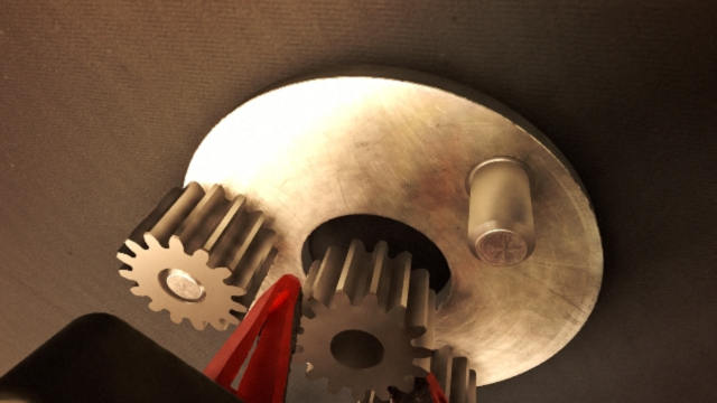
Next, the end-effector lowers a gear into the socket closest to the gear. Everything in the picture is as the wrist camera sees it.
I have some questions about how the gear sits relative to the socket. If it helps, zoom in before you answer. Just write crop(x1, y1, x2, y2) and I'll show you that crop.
crop(180, 93, 490, 403)
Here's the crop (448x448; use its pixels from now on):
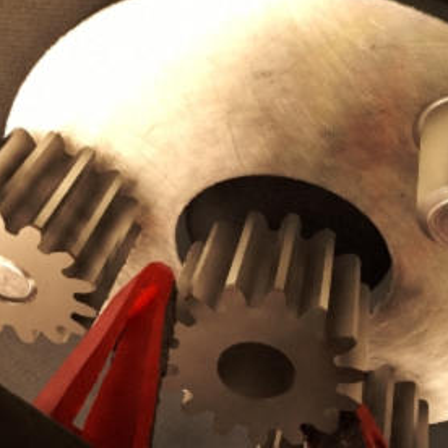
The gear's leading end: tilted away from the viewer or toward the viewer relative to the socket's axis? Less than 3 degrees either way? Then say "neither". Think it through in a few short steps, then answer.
If it were straight, the gear would be seen about 50° from end-on
It's seen about 40° from end-on
Its tail end leans 50 - 40 = 10° toward the viewer, so its leading end points away from the viewer
=> Away
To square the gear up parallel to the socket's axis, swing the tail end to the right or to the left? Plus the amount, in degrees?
2 degrees left
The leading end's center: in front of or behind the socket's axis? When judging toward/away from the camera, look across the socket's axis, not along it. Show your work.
Leading end at (274, 288), socket at (280, 261)
Gap along the axis ≈ 5.5 mm
Pushed straight in, it lands at (279, 270)
Its miss has a component of 9.3 px away from the viewer
Scale that way ≈ 2.89 px/mm
Offset = 9.3 / 2.89 = 3.2 mm
=> Behind
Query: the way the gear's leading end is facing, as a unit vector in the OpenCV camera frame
[0.16, -0.46, 0.87]
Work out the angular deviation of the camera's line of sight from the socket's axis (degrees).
48
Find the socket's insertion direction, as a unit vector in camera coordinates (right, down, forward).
[0.22, -0.60, 0.77]
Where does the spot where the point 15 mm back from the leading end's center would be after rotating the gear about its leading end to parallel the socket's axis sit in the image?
(260, 342)
